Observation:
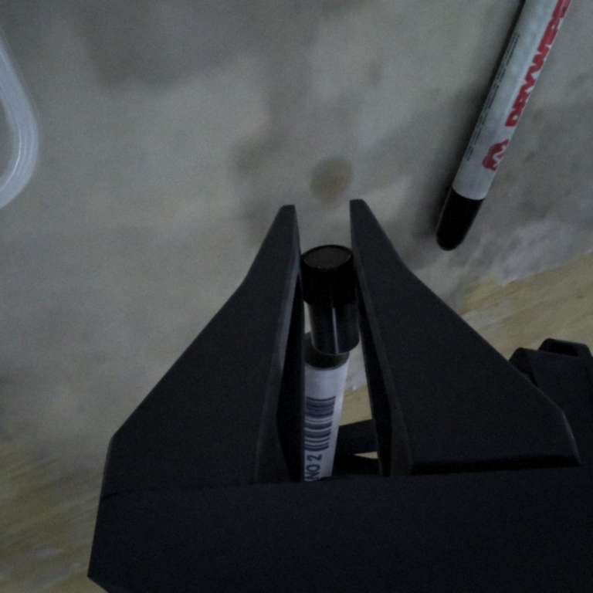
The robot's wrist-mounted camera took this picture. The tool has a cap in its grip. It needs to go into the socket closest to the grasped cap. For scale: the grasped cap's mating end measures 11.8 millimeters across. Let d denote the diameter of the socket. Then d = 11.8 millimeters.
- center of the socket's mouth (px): (322, 349)
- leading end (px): (336, 341)
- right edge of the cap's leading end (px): (360, 340)
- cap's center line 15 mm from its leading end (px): (330, 289)
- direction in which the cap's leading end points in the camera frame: [0.12, 0.85, 0.52]
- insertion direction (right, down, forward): [-0.04, 0.73, 0.68]
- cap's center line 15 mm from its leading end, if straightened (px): (341, 297)
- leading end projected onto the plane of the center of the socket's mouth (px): (334, 355)
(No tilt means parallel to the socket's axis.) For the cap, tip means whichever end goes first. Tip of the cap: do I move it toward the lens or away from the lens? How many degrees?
Away from the lens, 11°
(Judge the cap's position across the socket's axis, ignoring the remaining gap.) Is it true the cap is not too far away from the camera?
Yes
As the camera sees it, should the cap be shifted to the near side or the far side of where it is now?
the far side
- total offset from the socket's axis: 3.5 mm
